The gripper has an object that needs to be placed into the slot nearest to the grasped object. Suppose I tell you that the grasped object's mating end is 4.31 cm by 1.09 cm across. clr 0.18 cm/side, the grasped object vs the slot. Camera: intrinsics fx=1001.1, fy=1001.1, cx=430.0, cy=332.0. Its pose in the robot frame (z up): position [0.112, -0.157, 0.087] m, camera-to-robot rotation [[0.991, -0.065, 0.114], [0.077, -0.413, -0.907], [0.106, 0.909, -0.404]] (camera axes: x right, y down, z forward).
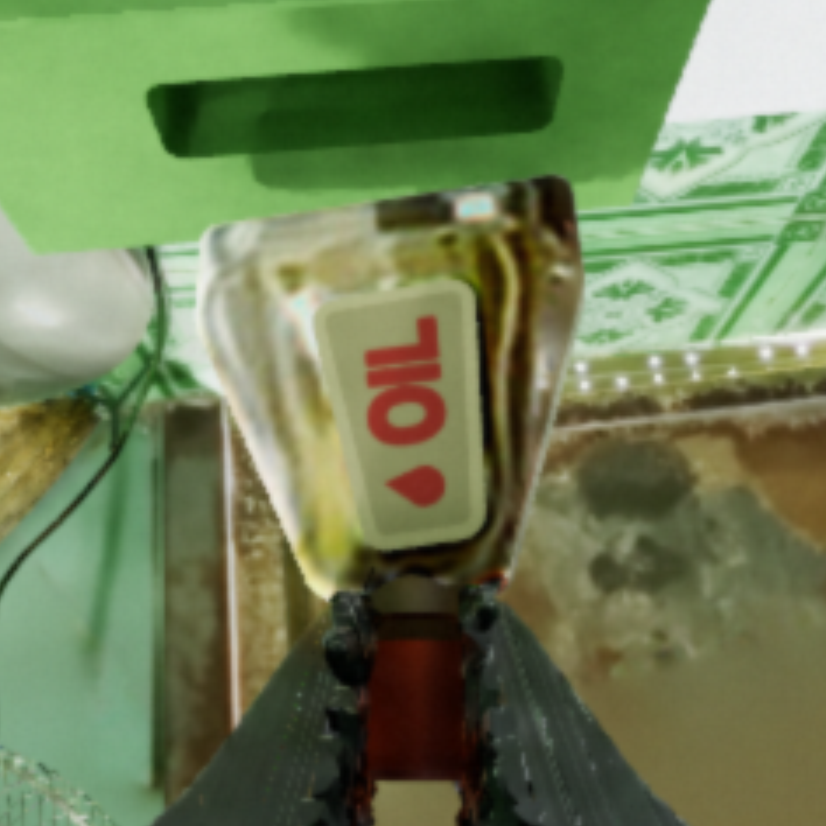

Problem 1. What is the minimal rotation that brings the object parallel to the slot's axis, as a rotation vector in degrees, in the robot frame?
[1, 1, 0]

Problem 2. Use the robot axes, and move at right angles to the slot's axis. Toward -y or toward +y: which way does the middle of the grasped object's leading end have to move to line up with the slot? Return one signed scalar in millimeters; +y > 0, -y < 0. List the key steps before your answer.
Move to the right ≈ -2.1 mm, along [1.00, 0.08, 0.00]
Move away from the viewer ≈ -5.6 mm, along [0.08, -1.00, 0.00]
y: -2.1 × 0.08 + -5.6 × -1.0 = 5.4 mm
Answer: 5.4

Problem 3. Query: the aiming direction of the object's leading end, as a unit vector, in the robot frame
[0.02, -0.01, -1.00]

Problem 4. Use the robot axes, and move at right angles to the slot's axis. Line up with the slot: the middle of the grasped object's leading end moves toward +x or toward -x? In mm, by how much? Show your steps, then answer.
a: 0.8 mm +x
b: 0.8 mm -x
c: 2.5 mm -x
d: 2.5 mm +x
Move to the right ≈ -2.1 mm, along [1.00, 0.08, 0.00]
Move away from the viewer ≈ -5.6 mm, along [0.08, -1.00, 0.00]
x: -2.1 × 1.0 + -5.6 × 0.08 = -2.5 mm
Answer: c

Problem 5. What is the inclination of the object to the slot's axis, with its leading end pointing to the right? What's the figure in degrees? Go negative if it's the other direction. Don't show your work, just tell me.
1

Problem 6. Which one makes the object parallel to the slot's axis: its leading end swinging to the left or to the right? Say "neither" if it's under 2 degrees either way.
neither

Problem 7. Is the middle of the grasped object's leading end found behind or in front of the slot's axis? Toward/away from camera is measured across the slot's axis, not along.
Behind

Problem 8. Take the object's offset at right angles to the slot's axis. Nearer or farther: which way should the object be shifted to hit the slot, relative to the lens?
Nearer

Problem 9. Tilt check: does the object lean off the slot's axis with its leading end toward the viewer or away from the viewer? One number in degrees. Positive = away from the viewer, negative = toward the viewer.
1

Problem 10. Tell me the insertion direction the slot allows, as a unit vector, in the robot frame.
[0.00, 0.00, -1.00]

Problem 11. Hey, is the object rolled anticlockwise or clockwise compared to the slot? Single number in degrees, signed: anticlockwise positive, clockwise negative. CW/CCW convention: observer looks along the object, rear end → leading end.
9

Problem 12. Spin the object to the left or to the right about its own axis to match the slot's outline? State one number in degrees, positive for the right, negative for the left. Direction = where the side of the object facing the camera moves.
9

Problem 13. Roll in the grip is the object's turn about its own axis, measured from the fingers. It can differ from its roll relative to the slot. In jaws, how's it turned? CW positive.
-9°
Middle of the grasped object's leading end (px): x=387, y=216
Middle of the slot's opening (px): x=359, y=109
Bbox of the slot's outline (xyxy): [138, 53, 567, 160]
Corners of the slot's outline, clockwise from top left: x=138, y=84, x=567, y=53, x=550, y=131, x=168, y=160
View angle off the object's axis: 59 degrees
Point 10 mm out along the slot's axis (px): x=366, y=182
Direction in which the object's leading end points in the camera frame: [-0.09, -0.91, 0.41]
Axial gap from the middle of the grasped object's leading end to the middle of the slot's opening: 11.2 mm
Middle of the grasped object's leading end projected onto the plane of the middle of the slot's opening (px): x=379, y=136
